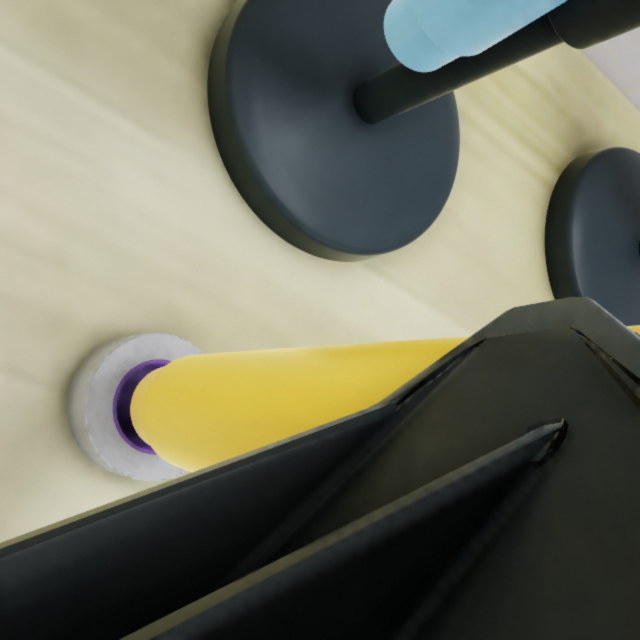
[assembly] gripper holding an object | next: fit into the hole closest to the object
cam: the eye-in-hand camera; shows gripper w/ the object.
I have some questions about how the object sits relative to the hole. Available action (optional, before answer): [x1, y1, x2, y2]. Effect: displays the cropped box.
[30, 220, 410, 600]
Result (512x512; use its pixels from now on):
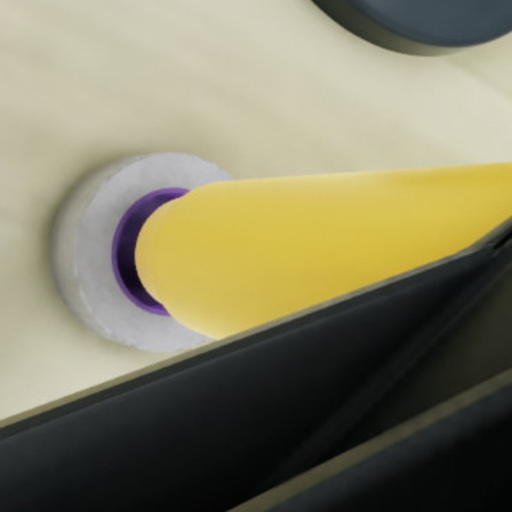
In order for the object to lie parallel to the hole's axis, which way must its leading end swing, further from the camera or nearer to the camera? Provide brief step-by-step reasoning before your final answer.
If it were straight, the object would be seen about 24° from end-on
It's seen about 21° from end-on
Its tail end leans 24 - 21 = 3° nearer to the camera, so its leading end points further from the camera
Final answer: nearer
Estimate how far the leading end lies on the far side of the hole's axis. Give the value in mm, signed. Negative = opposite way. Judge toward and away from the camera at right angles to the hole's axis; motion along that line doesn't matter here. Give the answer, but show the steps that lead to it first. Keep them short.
Leading end at (189, 252), hole at (173, 251)
Gap along the axis ≈ 13.6 mm
Pushed straight in, it lands at (164, 250)
Its miss has a component of 9.0 px nearer to the camera
Scale that way ≈ 4.17 px/mm
Offset = 9.0 / 4.17 = 2.2 mm
Final answer: -2.2
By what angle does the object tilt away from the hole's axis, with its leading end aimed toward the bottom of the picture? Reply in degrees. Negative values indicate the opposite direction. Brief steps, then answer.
Leading end at (189, 252)
50 mm back along its center line: (296, 268)
If it were straight, that would be at (309, 263)
The difference has a component of 6.3 px toward the bottom of the picture
At about 5.88 px/mm, that's 6.3 / 5.88 = 1.1 mm
Its tail end leans asin(1.1 / 50) = 1° that way, so its leading end points toward the top of the picture
Final answer: -1
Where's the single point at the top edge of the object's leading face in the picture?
(196, 196)
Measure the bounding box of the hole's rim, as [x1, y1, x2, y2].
[116, 192, 227, 310]
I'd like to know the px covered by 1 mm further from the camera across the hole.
4.1
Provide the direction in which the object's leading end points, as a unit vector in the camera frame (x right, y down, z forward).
[-0.54, 0.05, 0.84]
